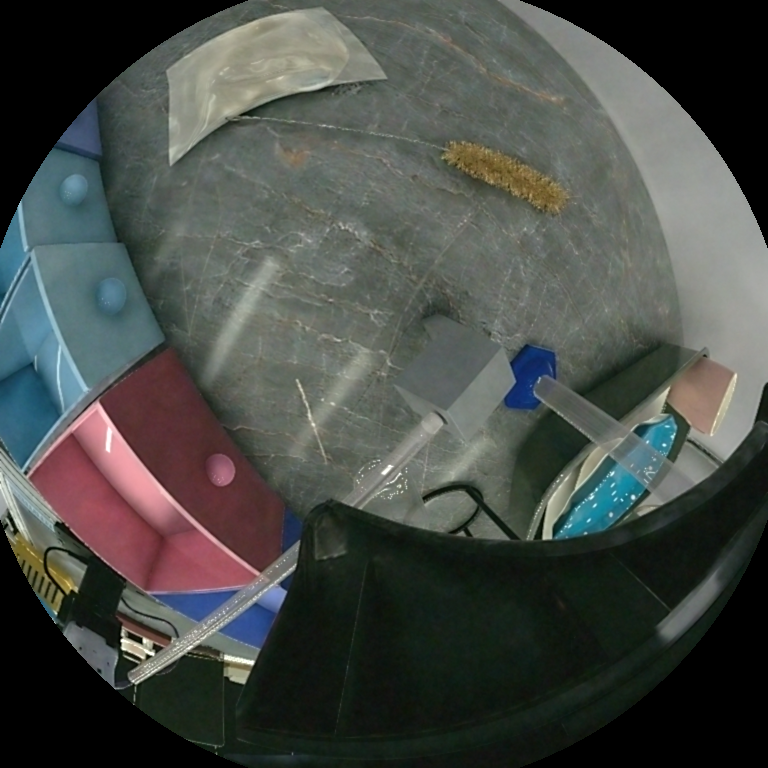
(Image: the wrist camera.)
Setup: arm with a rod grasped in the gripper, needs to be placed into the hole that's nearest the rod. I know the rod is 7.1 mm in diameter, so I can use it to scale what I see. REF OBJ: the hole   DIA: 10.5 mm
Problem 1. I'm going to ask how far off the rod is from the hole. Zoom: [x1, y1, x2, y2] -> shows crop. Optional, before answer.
[370, 380, 470, 480]
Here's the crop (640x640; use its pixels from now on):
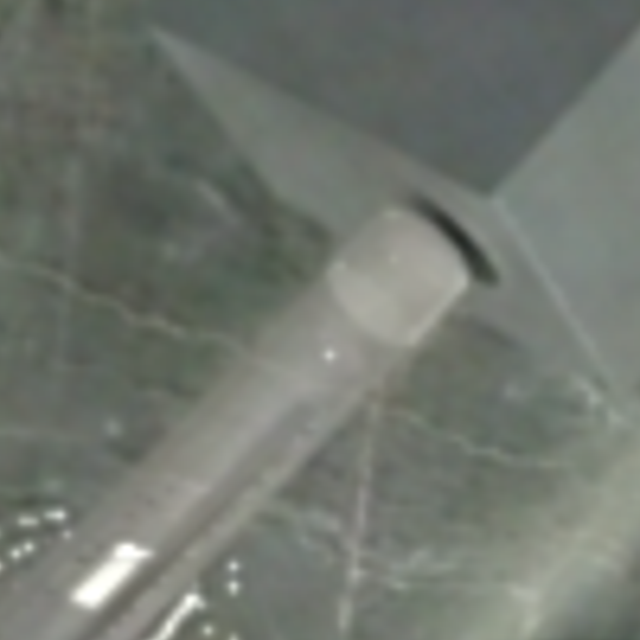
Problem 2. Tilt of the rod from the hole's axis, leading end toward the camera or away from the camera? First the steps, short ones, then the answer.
If it were straight, the rod would be seen about 77° from end-on
It's seen about 65° from end-on
Its tail end leans 77 - 65 = 12° toward the camera, so its leading end points away from the camera
So: Away
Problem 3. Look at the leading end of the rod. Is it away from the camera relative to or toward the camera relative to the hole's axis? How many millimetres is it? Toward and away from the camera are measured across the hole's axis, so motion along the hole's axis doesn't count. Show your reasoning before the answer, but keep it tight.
Leading end at (422, 251), hole at (439, 230)
Gap along the axis ≈ 1.6 mm
Pushed straight in, it lands at (439, 233)
Its miss has a component of 1.5 px away from the camera
Scale that way ≈ 3.67 px/mm
Offset = 1.5 / 3.67 = 0.4 mm
So: Away, 0.4 mm
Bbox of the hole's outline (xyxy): [376, 172, 502, 287]
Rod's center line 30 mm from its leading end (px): (94, 593)
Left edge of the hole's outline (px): (377, 173)
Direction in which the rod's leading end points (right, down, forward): [0.69, -0.62, 0.37]
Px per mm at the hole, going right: 15.7
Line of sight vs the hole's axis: 77°
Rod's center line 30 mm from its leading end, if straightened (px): (90, 598)
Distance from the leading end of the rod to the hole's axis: 0.4 mm
